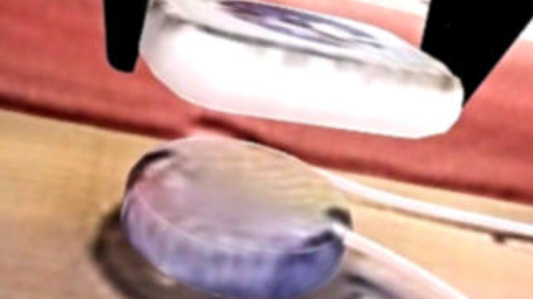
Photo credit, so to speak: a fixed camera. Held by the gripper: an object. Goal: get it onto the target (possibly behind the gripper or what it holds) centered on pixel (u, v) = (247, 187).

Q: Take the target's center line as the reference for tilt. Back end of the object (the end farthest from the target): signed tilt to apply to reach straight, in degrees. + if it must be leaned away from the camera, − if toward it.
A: -8°

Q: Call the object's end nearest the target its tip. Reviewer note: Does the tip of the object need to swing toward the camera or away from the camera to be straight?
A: The tip needs to swing 8° away from the camera.

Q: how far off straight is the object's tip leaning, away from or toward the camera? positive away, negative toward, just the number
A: -8°

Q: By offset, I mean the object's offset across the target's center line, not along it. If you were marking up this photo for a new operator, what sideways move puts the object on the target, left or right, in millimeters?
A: Left, 2 mm

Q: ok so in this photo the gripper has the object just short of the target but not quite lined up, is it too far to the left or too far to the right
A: too far to the right

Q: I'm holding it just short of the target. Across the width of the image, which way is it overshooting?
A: To the right.
